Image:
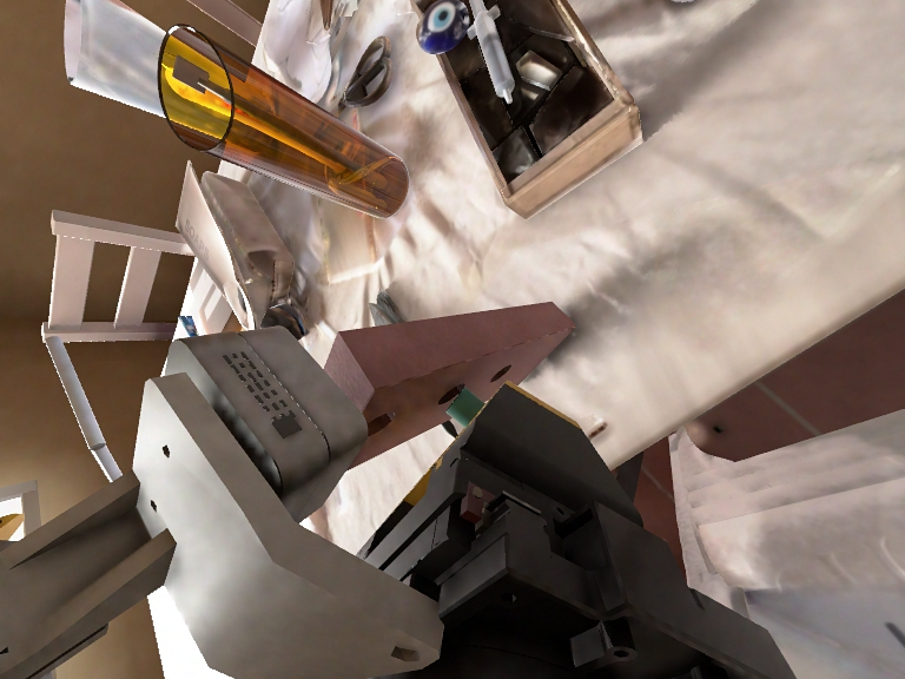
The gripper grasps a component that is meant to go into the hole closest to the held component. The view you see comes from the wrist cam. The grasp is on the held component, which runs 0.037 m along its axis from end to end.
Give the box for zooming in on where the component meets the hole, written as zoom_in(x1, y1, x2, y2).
zoom_in(400, 340, 520, 460)
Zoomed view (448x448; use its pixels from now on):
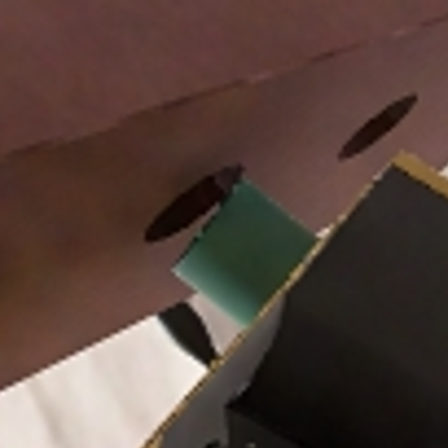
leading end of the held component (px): (206, 221)
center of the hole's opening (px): (194, 204)
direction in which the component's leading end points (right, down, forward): [-0.78, -0.61, 0.11]
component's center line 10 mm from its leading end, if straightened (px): (253, 284)
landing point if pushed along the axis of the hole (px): (181, 187)

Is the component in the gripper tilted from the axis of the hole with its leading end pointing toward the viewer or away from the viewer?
toward

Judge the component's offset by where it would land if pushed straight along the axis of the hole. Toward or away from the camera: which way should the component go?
Away from the camera

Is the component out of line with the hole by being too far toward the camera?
Yes

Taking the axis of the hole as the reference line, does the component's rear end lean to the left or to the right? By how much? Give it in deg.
right, 14.5°

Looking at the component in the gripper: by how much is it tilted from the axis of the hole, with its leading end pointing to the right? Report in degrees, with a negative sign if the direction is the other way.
-14.5
